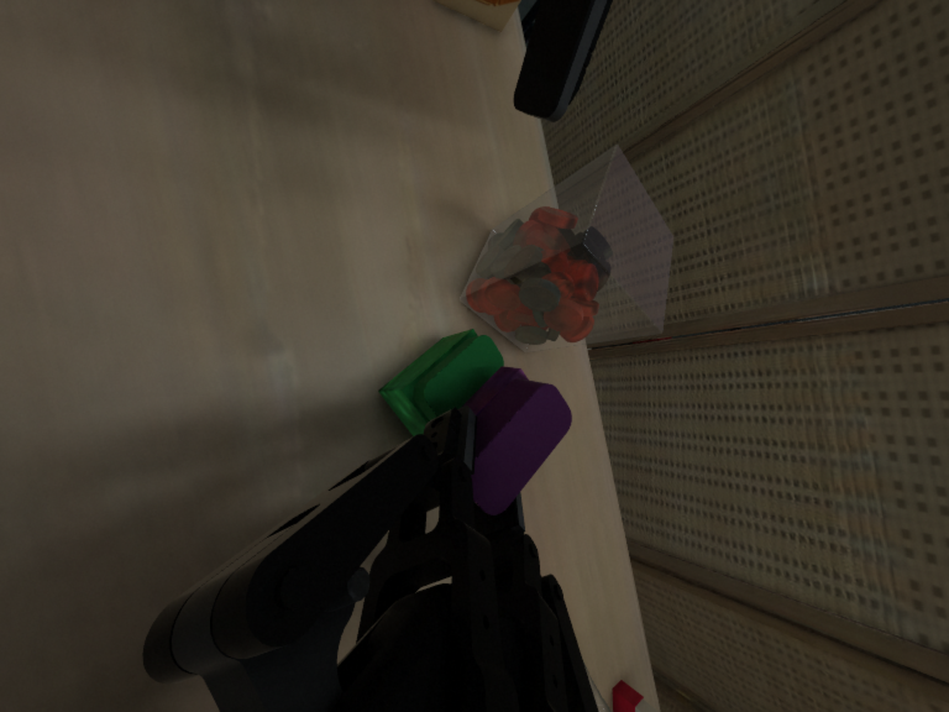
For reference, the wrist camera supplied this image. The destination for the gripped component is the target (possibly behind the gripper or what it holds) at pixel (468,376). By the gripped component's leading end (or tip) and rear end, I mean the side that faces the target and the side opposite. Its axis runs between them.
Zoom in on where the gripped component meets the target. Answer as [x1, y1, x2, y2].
[290, 260, 650, 620]
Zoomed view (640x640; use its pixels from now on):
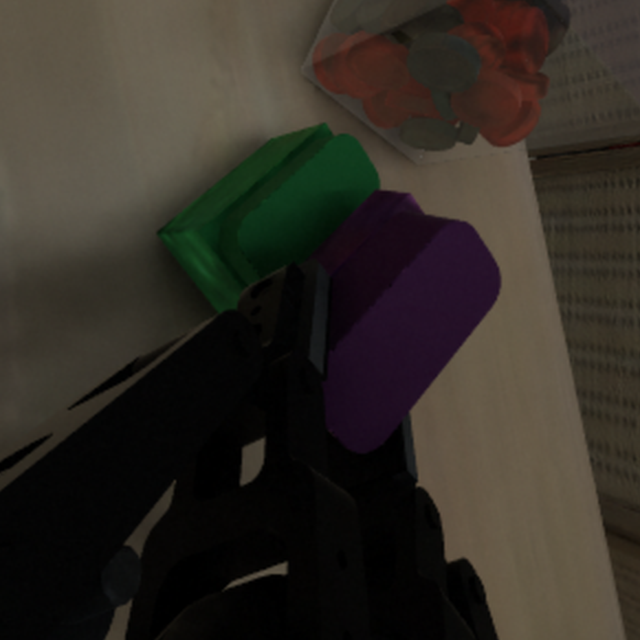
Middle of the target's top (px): (316, 207)
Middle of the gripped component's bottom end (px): (335, 293)
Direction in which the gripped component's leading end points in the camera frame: [-0.48, -0.04, 0.88]
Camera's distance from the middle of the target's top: 17.4 cm
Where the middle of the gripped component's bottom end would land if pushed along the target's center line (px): (319, 291)
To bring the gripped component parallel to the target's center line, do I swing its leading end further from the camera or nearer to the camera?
Nearer
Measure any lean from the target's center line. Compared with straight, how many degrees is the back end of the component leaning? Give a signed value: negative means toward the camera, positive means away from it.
-7°
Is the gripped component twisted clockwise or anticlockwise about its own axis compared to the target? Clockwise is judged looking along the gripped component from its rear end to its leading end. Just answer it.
Anticlockwise
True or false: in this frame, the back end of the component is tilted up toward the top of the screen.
False
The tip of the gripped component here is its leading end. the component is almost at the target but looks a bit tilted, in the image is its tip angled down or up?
its tip is angled up.
